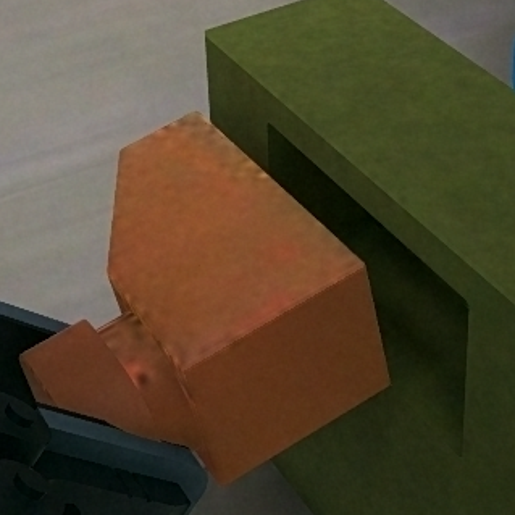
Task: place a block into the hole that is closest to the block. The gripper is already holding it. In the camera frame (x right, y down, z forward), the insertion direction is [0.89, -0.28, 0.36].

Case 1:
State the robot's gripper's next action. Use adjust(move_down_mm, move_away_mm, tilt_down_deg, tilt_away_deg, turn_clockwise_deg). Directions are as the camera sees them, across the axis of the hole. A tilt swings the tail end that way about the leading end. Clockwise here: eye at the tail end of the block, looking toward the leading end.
adjust(11.8, -11.5, -8, -6, 0)
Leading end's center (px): (289, 239)
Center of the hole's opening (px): (358, 279)
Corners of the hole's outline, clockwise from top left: (266, 120), (469, 303), (462, 460), (272, 261)
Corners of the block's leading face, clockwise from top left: (196, 107), (367, 262), (393, 386), (228, 220)
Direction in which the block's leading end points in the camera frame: [0.86, -0.44, 0.27]
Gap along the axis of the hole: 4.9 mm
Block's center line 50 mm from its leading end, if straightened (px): (54, 328)
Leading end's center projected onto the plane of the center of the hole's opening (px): (311, 230)
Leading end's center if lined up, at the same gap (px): (336, 288)
